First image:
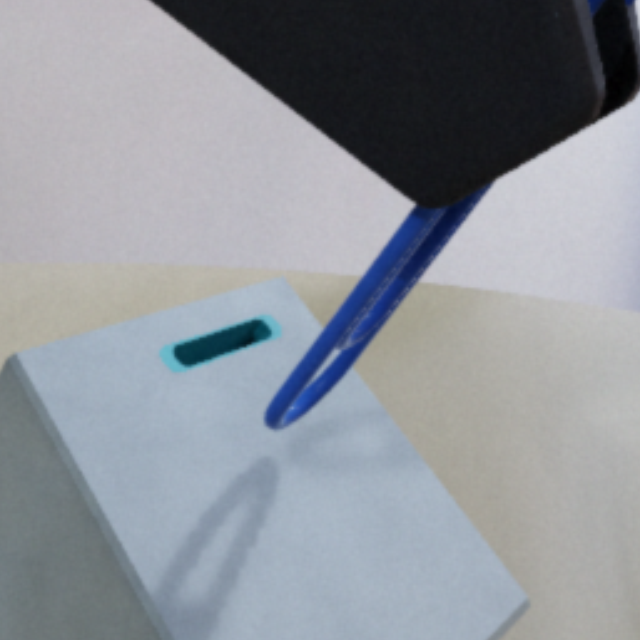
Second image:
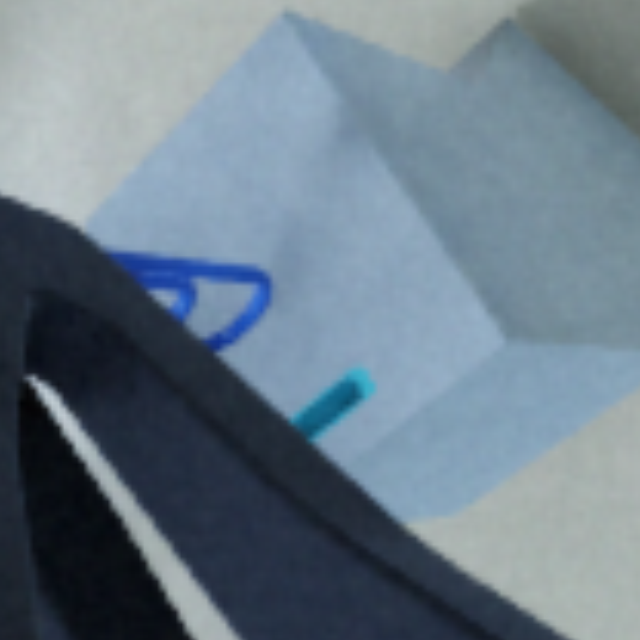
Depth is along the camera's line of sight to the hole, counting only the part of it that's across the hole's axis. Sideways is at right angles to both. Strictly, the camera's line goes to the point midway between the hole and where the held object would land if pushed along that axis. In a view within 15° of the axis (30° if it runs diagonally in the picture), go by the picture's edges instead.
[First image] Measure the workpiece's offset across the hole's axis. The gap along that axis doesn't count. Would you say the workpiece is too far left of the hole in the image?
No
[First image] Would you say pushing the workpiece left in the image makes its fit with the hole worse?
No
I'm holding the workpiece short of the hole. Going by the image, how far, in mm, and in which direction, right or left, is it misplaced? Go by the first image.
8.3 mm, right
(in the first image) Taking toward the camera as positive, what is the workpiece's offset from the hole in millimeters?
5.7 mm
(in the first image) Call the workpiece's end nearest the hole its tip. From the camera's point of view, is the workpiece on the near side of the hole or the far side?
The near side.
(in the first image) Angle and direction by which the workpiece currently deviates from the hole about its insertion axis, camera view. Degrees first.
7° counterclockwise
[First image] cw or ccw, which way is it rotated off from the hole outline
ccw
